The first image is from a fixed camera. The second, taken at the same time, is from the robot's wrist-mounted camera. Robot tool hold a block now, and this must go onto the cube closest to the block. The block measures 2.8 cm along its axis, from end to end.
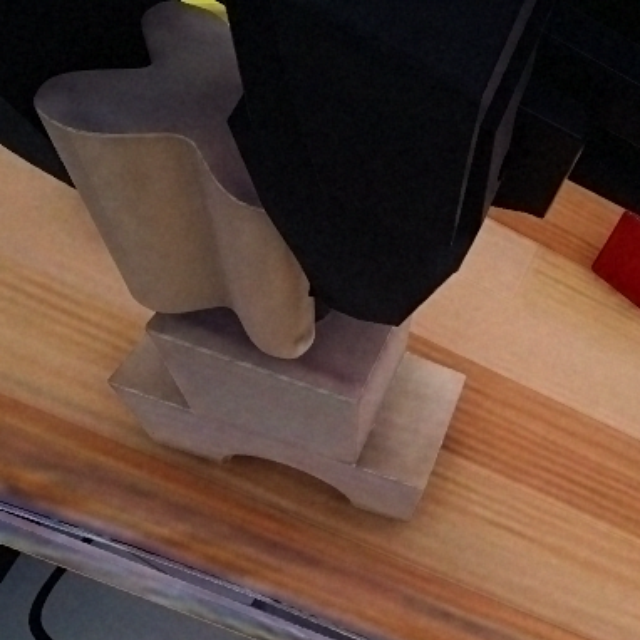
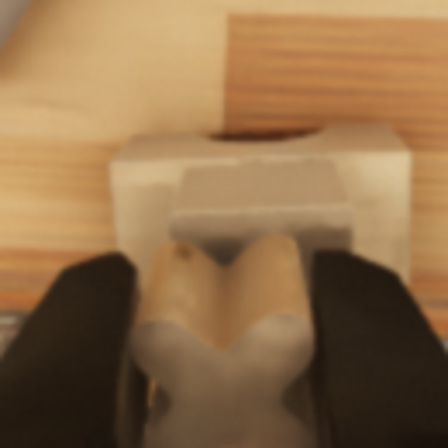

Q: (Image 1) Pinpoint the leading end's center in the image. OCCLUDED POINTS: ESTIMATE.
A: (255, 272)
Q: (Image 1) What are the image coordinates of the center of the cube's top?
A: (299, 292)
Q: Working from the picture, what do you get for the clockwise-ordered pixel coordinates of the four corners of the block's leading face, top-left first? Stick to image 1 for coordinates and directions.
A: (215, 188), (365, 250), (299, 366), (116, 300)
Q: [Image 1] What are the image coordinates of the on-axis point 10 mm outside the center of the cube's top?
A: (294, 247)
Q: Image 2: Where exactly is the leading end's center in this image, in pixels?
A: (228, 306)
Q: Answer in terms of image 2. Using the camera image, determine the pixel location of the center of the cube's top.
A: (263, 292)
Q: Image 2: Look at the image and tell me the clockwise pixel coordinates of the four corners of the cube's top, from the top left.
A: (166, 212), (354, 205), (357, 369), (180, 371)
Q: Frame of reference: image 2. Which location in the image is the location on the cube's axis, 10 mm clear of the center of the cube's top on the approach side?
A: (263, 319)
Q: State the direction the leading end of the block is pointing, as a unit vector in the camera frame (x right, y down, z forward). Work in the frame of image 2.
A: [0.09, -0.27, 0.96]
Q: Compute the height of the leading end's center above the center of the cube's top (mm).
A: 2.5
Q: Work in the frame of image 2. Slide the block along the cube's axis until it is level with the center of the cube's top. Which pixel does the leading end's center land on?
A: (229, 299)
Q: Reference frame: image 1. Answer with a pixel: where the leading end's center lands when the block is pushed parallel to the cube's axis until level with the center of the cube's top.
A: (257, 283)
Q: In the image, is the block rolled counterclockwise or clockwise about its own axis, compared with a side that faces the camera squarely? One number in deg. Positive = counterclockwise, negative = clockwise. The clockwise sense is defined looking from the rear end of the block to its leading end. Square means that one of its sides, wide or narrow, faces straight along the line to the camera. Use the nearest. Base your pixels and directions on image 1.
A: -32.7
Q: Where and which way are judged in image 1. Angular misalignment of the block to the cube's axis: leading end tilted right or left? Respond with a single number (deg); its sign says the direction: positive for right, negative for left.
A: -1.1
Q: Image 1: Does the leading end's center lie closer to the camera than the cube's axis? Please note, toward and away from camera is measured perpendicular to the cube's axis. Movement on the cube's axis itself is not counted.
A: No
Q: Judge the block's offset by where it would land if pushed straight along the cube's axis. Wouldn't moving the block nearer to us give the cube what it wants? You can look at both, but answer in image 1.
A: Yes
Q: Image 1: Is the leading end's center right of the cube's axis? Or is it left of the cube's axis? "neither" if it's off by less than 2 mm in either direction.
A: Left
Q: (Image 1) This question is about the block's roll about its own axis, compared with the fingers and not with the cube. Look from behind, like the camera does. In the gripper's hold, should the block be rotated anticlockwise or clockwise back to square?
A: It should be rotated clockwise by 1.8 degrees.
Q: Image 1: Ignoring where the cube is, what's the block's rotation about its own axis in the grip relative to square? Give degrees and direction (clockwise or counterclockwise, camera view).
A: 1.8° counterclockwise
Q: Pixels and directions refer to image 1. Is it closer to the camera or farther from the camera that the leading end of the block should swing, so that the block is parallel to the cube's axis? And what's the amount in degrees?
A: 0.9° closer
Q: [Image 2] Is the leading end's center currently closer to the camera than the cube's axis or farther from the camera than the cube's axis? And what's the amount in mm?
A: 1.7 mm farther
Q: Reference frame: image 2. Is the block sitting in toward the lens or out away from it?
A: out
